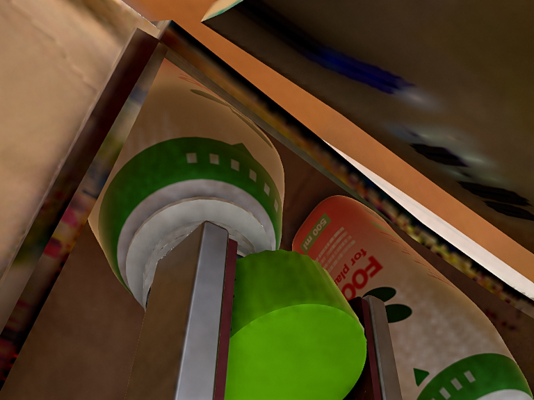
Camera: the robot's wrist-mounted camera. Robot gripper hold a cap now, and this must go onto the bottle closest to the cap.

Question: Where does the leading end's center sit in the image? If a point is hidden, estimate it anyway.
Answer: (264, 315)
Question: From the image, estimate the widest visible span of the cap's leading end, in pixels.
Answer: 154
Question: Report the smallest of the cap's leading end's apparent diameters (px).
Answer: 116
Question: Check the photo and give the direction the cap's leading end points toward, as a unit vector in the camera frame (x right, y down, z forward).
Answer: [-0.28, -0.41, 0.87]
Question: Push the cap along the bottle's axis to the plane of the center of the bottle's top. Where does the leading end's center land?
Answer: (261, 305)
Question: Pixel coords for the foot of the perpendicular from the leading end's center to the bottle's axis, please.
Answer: (210, 313)
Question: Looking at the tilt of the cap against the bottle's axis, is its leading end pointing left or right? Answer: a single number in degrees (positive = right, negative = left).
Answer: -3
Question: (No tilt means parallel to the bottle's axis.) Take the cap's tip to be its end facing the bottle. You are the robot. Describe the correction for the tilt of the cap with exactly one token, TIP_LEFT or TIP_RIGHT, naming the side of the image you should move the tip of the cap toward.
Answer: TIP_RIGHT
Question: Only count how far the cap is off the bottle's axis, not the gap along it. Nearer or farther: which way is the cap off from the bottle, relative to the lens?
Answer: Farther
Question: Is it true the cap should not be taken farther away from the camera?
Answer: Yes
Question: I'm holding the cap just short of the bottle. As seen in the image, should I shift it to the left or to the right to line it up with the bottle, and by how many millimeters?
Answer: To the left, 10.5 mm
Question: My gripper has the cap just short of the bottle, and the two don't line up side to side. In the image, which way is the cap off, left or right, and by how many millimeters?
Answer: Right, 10.5 mm
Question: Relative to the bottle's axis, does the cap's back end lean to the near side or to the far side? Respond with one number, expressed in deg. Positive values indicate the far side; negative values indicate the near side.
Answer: 3
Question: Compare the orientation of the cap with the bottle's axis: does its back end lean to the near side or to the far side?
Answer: Far side
